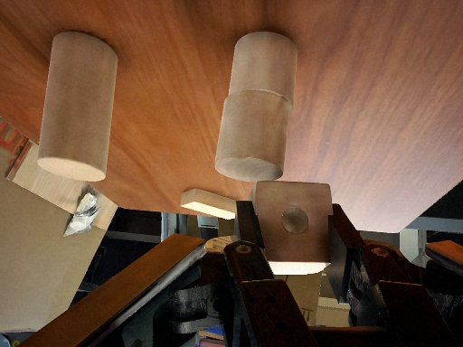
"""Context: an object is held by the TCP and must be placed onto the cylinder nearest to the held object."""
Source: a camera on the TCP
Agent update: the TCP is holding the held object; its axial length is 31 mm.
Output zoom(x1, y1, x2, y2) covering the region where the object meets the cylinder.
zoom(160, 70, 410, 320)
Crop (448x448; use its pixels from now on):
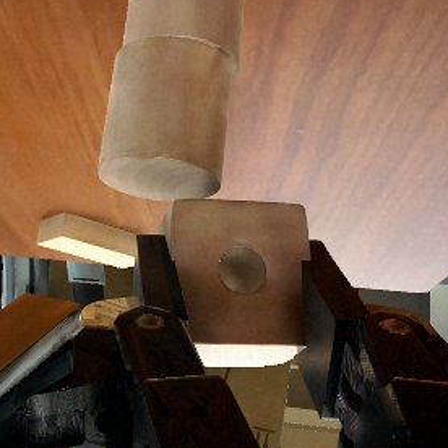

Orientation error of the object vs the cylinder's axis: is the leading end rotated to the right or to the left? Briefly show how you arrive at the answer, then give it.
Leading end at [224, 221]
30 mm back along its center line: [229, 355]
If it were straight, that would be at [213, 354]
The difference has a component of 15.3 px to the right
At about 4.74 px/mm, that's 15.3 / 4.74 = 3.2 mm
Its tail end leans asin(3.2 / 30) = 6° that way, so its leading end points to the left
Final answer: Left

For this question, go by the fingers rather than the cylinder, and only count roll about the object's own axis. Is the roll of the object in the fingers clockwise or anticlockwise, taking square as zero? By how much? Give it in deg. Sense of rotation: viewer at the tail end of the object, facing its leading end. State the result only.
Clockwise, 3°
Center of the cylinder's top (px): [158, 181]
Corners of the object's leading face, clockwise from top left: [170, 196], [307, 202], [269, 243], [152, 237]
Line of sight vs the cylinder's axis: 70°
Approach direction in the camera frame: [0.12, -0.94, 0.33]
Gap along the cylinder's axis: 7.7 mm
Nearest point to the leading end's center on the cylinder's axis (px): [155, 213]
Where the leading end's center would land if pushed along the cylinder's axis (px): [227, 189]
